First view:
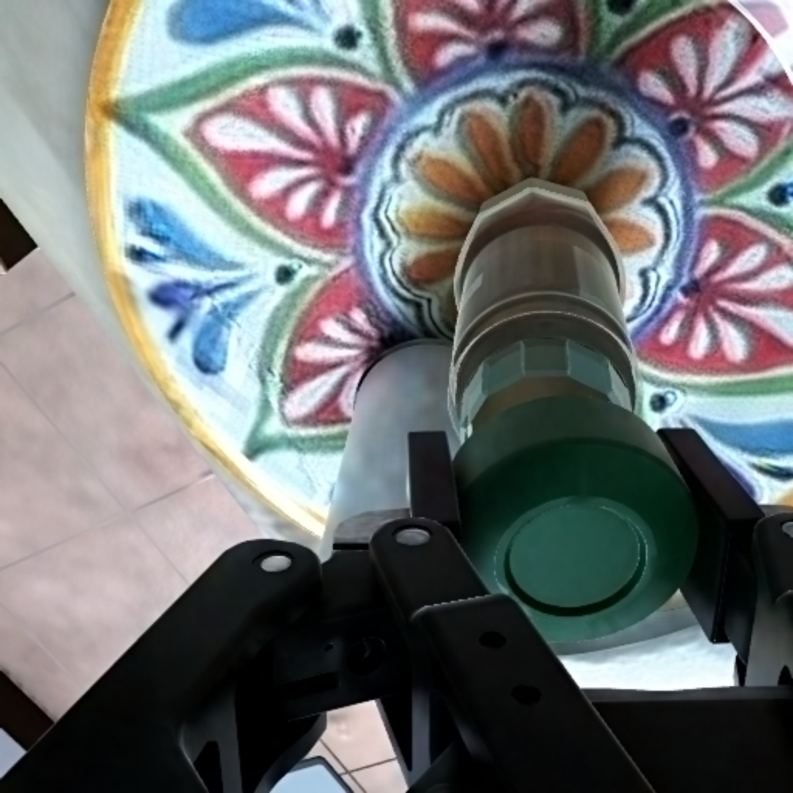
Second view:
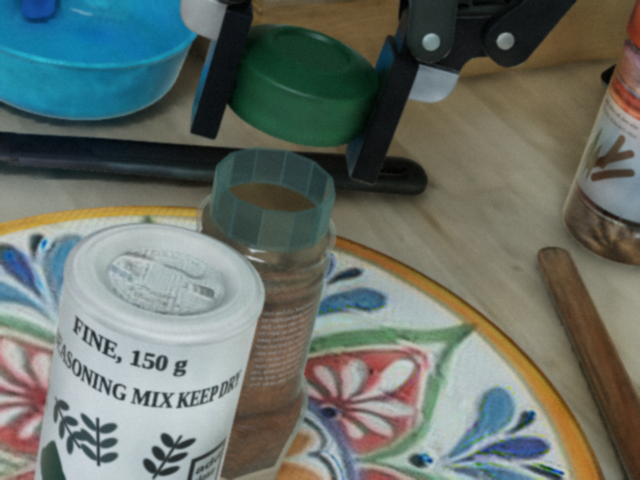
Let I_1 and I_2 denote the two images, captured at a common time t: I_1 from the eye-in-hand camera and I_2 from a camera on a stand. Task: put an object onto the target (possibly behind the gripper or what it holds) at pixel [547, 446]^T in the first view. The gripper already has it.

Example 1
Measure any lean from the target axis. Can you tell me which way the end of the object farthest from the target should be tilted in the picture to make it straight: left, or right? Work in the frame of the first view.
Left

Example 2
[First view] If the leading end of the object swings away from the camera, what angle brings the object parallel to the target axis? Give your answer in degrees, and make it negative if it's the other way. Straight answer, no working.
-1.2

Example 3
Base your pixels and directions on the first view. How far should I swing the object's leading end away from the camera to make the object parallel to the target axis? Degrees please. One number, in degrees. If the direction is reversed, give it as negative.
-1.2

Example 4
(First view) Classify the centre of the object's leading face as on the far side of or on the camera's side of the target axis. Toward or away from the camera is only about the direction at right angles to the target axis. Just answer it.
Camera's side

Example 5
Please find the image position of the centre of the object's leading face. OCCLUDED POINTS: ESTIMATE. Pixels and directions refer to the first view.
(557, 494)

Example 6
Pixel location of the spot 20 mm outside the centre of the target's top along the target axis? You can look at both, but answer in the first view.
(550, 508)

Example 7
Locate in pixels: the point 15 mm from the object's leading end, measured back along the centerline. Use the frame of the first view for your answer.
(571, 548)

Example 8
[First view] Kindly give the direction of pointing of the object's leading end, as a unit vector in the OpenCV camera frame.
[0.00, -0.48, 0.88]

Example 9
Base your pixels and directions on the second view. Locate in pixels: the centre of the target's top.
(276, 179)

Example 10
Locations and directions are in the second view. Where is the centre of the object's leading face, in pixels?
(292, 108)

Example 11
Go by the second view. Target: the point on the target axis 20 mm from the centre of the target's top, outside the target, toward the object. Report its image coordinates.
(288, 119)

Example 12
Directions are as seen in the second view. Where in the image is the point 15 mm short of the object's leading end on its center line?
(307, 61)

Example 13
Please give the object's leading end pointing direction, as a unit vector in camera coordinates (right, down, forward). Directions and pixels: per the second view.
[-0.29, 0.80, 0.52]

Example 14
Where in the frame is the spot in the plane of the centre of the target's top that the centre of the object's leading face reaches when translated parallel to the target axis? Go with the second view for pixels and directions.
(279, 172)

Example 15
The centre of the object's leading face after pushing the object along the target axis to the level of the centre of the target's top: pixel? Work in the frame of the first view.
(552, 428)

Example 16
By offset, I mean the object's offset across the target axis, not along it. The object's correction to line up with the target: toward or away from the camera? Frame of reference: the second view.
Toward

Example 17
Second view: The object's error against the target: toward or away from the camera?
Away

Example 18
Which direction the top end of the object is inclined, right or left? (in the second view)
It is inclined to the right.

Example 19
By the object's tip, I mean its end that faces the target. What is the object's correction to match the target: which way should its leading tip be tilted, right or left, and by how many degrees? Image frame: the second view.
Right, 5.8 degrees
